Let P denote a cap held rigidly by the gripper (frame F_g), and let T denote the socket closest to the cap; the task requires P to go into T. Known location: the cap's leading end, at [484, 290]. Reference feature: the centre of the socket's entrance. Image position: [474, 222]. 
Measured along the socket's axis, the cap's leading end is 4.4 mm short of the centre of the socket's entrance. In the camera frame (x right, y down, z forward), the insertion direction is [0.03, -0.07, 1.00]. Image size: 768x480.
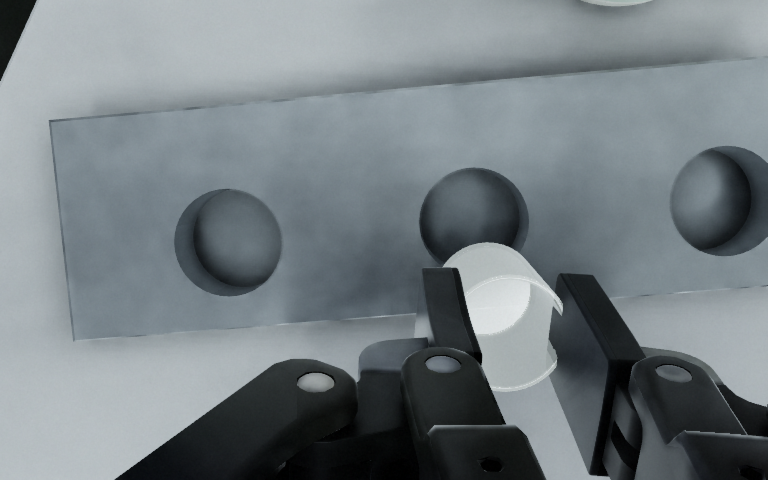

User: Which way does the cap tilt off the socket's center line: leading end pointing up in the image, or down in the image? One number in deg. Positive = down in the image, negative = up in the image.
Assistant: -10
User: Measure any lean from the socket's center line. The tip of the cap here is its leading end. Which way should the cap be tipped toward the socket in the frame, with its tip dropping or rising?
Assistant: dropping
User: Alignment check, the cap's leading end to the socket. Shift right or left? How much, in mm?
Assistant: left, 2.2 mm
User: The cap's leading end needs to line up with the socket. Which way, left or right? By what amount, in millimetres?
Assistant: left, 2.2 mm
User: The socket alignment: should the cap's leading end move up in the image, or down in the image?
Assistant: up
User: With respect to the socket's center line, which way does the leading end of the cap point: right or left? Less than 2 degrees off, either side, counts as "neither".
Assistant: left
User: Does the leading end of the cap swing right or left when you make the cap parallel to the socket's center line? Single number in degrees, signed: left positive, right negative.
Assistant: -4
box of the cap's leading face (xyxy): [434, 241, 535, 338]
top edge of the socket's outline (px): [474, 167]
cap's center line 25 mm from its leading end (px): [504, 328]
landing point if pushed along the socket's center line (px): [483, 288]
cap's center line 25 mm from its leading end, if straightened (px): [495, 307]
